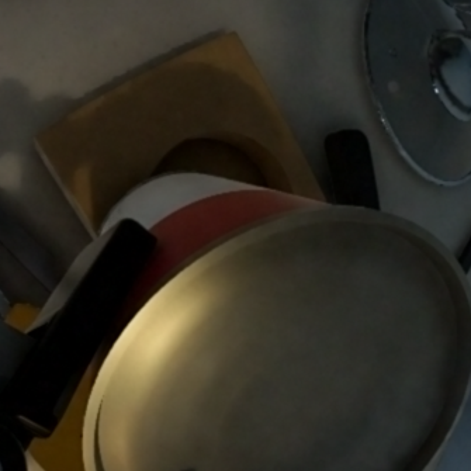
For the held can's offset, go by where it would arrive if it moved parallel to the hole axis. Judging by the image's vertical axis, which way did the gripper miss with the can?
Down

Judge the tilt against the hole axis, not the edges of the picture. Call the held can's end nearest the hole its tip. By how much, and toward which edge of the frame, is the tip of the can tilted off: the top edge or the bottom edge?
9° toward the top edge

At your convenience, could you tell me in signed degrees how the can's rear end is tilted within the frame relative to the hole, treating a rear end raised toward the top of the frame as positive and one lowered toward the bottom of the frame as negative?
-9°

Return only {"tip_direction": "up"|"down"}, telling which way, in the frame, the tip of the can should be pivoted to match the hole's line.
{"tip_direction": "down"}

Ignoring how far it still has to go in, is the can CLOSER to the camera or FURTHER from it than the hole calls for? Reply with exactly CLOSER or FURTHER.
CLOSER

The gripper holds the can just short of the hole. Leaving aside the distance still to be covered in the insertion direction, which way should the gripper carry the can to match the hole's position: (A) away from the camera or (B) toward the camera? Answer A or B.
A

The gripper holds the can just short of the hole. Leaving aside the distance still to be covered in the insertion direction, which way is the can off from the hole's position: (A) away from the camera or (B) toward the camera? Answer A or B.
B

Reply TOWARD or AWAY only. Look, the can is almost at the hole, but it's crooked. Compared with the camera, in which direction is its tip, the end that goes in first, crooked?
AWAY

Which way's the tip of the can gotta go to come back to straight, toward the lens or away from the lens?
Toward

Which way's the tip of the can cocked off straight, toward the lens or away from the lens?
Away
